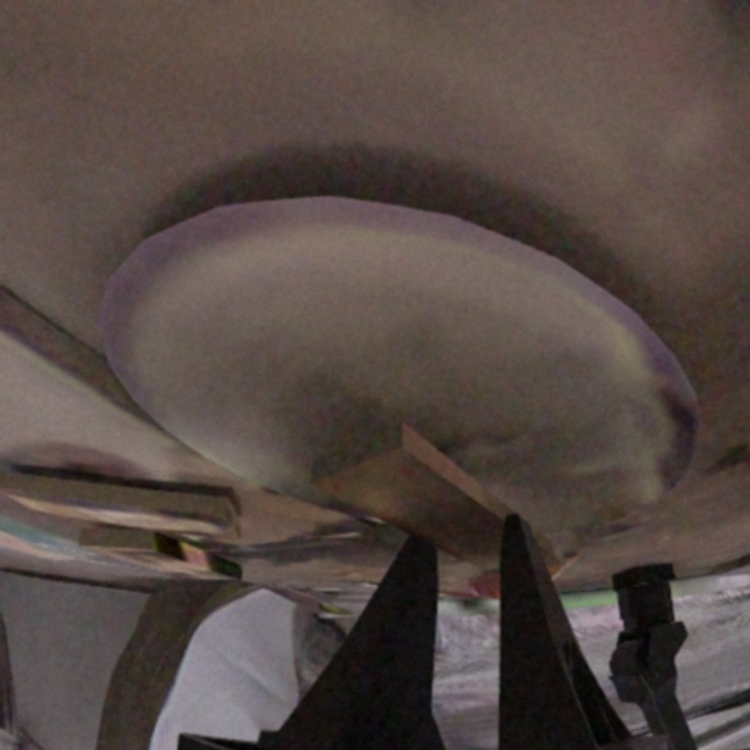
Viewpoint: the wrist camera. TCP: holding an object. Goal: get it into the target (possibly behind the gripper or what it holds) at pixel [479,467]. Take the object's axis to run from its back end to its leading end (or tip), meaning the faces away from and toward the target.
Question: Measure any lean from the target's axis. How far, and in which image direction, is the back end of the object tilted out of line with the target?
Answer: 1.5° to the left
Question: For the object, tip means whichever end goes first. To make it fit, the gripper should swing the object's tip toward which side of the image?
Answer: Left
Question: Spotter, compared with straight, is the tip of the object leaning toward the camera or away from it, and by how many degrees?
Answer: Away from the camera, 3.4°
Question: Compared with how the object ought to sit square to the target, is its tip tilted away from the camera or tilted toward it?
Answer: Away from the camera
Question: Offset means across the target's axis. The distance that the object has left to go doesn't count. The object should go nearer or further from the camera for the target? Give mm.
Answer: Further, 10.3 mm.
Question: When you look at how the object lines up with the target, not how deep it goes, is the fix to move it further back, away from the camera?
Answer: Yes
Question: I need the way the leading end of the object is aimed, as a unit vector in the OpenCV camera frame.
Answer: [-0.02, -0.89, 0.46]
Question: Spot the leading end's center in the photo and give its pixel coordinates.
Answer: (466, 519)
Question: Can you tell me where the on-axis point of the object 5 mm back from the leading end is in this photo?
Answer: (467, 535)
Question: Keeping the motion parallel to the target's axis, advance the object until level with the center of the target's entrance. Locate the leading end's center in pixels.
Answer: (462, 457)
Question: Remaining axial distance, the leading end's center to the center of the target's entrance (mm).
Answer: 20.8 mm
